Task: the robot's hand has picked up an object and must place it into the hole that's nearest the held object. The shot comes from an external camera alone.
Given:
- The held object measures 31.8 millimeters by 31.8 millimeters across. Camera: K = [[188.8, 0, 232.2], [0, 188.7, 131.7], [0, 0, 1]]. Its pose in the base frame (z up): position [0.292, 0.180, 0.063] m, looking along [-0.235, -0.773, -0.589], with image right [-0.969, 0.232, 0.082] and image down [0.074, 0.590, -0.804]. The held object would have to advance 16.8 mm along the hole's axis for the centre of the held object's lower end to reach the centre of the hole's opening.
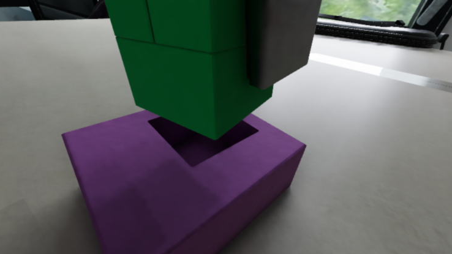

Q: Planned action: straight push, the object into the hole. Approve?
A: Not yet. Tilt the object's rear end 3° right and 2° towards the camera, pivoting on its leading end. Turn it 13° clockwise, as seen from its rear end. Move the object 1.6 mm left and 9.7 mm away from the camera. Then slide it straight in.

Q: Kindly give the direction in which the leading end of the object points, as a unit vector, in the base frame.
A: [-0.06, 0.05, -1.00]

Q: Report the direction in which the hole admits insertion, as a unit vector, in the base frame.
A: [0.00, 0.00, -1.00]

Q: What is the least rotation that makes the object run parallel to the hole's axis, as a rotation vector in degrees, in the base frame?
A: [-3, -3, 0]

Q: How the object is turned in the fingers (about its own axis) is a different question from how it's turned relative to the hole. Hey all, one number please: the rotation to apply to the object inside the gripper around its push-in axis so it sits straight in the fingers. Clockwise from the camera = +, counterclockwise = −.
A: 14°

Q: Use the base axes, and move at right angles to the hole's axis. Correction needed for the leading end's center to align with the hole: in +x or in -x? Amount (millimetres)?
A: +x, 0.4 mm

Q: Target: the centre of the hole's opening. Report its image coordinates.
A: (203, 125)

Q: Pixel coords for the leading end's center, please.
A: (207, 100)

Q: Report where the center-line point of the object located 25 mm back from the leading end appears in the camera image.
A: (202, 10)

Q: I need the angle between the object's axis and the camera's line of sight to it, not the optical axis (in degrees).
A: 65°

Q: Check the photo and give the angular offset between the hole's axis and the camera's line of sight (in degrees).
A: 55°

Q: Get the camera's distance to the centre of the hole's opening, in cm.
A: 8.0 cm

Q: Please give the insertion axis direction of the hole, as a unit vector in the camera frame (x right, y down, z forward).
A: [-0.08, 0.80, 0.59]

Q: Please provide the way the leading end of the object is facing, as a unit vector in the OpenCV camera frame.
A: [-0.02, 0.83, 0.56]

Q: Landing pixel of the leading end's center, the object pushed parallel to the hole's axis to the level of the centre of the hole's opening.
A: (207, 140)

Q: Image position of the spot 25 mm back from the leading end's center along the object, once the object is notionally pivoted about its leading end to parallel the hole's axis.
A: (208, 10)
